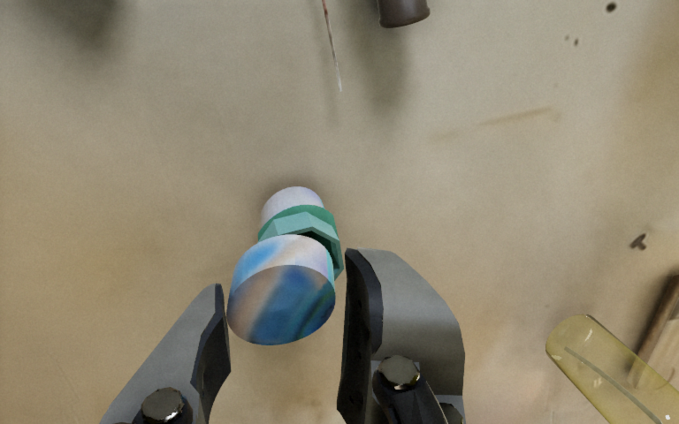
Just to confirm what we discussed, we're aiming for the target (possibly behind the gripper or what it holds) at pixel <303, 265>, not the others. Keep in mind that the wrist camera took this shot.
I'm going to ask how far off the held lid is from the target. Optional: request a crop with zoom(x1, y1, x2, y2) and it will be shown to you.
zoom(140, 130, 380, 370)
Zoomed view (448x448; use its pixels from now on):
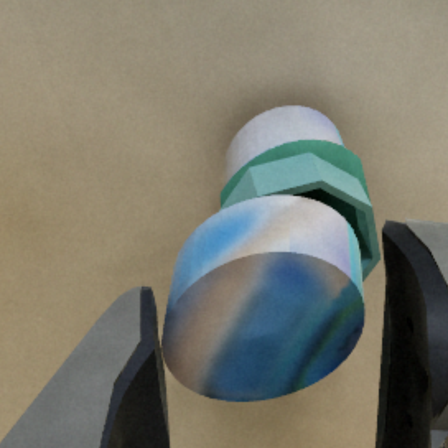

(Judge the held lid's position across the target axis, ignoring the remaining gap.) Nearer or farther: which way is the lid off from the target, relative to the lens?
Nearer

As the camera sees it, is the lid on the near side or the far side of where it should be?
the near side

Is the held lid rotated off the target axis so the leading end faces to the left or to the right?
Right

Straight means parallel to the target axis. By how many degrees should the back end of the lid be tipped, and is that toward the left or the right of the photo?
10°, toward the right.

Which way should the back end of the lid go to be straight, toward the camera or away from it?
Toward the camera, by 8°.

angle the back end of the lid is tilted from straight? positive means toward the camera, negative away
-8°

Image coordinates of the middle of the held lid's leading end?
[266, 270]

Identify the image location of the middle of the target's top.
[304, 253]

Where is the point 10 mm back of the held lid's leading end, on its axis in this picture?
[267, 314]

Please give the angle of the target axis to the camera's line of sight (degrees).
33

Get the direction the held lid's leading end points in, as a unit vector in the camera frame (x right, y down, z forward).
[-0.11, -0.58, 0.81]

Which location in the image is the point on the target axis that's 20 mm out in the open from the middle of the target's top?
[328, 320]

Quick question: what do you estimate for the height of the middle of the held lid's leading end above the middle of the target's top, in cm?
0.46

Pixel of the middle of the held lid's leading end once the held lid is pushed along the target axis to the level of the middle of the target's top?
[262, 256]

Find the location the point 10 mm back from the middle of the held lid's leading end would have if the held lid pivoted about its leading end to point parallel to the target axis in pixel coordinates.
[275, 305]
